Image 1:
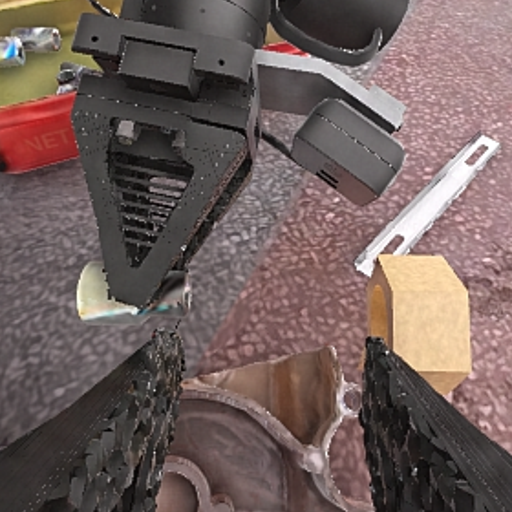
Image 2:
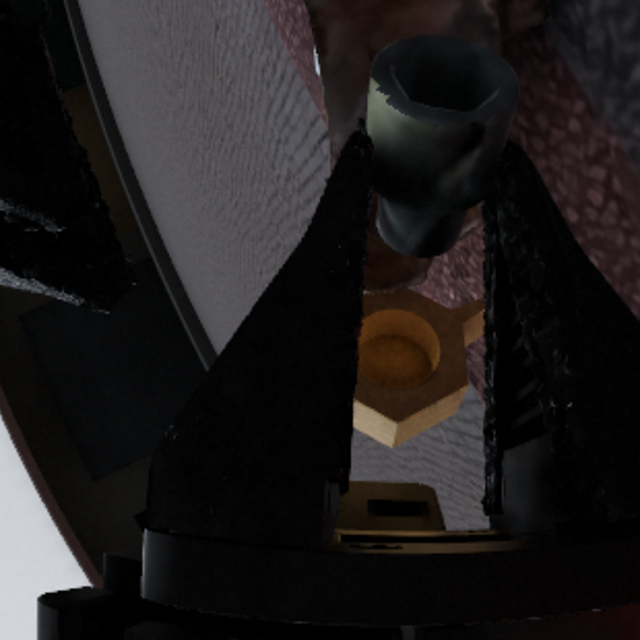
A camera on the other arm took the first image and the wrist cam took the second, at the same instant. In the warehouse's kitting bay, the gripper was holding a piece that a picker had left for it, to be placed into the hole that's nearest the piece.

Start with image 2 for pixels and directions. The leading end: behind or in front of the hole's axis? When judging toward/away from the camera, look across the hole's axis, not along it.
in front
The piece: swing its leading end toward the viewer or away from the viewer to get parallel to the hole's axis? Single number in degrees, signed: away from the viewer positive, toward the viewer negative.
1
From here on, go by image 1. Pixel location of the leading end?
[187, 293]
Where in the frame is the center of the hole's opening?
[378, 322]
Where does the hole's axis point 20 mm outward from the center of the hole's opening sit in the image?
[331, 320]
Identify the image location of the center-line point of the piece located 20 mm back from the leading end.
[141, 292]
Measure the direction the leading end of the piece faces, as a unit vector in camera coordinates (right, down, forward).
[1.00, 0.01, -0.03]
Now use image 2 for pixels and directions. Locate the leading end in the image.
[419, 225]
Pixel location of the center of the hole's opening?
[395, 347]
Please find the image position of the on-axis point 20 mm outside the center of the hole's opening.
[400, 320]
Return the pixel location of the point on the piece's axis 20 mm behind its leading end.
[430, 163]
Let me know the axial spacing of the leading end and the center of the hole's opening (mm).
82
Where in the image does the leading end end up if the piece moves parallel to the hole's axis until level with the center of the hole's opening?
[393, 372]
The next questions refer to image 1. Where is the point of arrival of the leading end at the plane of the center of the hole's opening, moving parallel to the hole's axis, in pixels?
[378, 298]
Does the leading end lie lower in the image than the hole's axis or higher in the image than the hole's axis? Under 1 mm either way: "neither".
higher
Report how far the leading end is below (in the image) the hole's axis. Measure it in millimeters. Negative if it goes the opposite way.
-10
